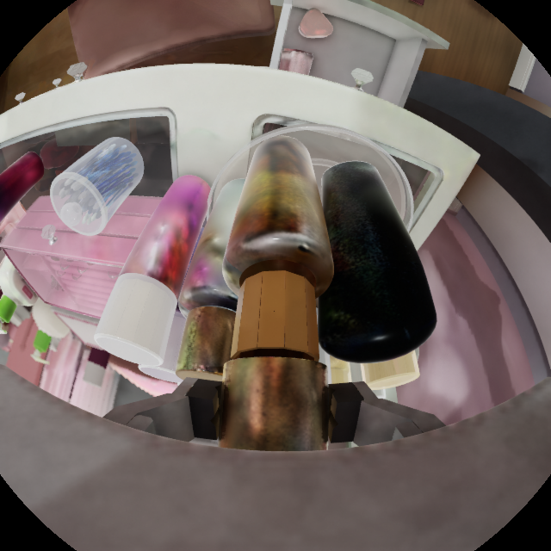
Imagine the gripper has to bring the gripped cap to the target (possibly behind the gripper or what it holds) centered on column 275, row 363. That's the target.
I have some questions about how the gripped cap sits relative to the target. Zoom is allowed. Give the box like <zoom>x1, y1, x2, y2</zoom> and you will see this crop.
<zoom>190, 290, 370, 470</zoom>
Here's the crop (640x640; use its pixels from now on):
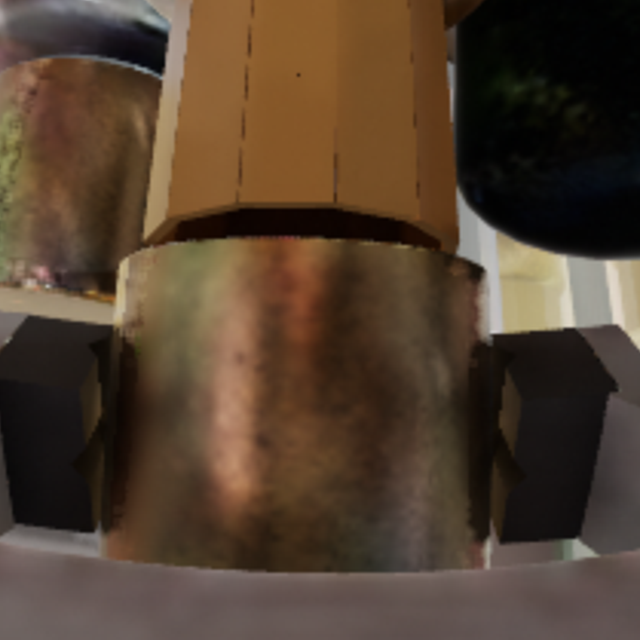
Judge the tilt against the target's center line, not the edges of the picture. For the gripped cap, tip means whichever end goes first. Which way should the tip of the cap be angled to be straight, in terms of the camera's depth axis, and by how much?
Away from the camera, 5°
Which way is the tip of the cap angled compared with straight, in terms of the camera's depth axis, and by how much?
Toward the camera, 5°
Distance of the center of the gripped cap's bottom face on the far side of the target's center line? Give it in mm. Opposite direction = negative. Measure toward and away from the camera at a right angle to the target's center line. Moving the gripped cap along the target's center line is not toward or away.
2
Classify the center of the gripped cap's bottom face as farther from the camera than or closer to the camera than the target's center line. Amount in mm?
Farther, 2 mm
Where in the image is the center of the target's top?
[302, 259]
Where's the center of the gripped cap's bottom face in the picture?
[304, 281]
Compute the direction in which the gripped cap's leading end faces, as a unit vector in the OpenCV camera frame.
[0.03, -0.82, 0.57]
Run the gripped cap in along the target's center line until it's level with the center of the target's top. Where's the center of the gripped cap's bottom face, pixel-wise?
[304, 263]
